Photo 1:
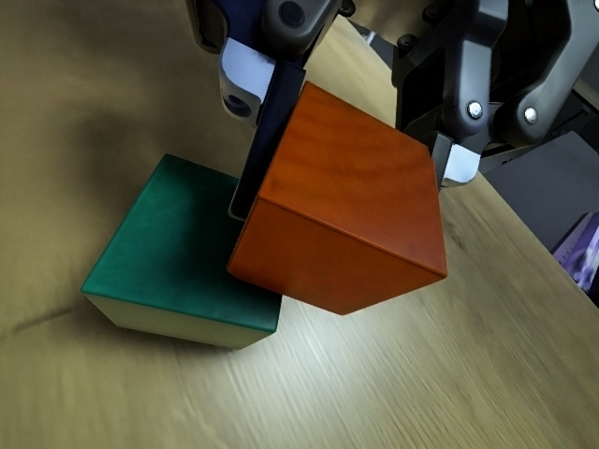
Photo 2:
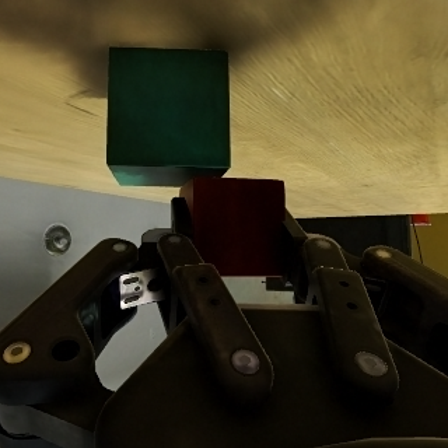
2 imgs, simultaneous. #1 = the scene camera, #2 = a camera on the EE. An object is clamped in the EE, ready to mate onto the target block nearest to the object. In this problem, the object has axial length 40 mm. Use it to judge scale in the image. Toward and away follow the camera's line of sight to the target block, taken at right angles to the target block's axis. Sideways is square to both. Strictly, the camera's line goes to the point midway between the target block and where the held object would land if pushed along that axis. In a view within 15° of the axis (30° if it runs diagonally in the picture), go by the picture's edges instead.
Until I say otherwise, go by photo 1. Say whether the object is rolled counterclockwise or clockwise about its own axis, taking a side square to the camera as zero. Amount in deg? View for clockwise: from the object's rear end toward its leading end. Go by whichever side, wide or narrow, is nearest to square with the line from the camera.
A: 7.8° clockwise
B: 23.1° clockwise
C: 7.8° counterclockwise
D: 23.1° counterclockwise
D

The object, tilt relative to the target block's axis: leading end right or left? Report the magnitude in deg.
0.0°

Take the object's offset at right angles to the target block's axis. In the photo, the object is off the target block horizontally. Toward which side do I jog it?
The left side

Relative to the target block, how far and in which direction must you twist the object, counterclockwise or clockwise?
Twist it 5.4° counterclockwise.

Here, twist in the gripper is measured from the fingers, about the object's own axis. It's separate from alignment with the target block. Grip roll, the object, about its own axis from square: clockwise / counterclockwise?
clockwise

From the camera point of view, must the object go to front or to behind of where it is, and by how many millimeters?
To front, 10.6 mm

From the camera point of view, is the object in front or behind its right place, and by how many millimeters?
Behind, 10.6 mm
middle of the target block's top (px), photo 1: [215, 233]
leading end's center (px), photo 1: [300, 242]
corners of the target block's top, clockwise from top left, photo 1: [164, 149], [299, 198], [277, 334], [75, 291]
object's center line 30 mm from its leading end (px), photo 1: [345, 190]
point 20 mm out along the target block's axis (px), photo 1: [225, 196]
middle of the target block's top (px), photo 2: [167, 178]
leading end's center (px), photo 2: [226, 184]
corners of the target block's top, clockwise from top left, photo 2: [105, 166], [231, 168], [213, 188], [119, 186]
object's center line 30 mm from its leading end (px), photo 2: [226, 250]
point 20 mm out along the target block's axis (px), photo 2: [167, 221]
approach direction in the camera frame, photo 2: [0.01, -0.99, 0.11]
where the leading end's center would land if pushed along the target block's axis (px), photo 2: [226, 178]
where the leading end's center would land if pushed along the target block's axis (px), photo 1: [296, 245]

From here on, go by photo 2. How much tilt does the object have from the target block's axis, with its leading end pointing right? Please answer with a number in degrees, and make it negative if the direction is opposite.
0.2
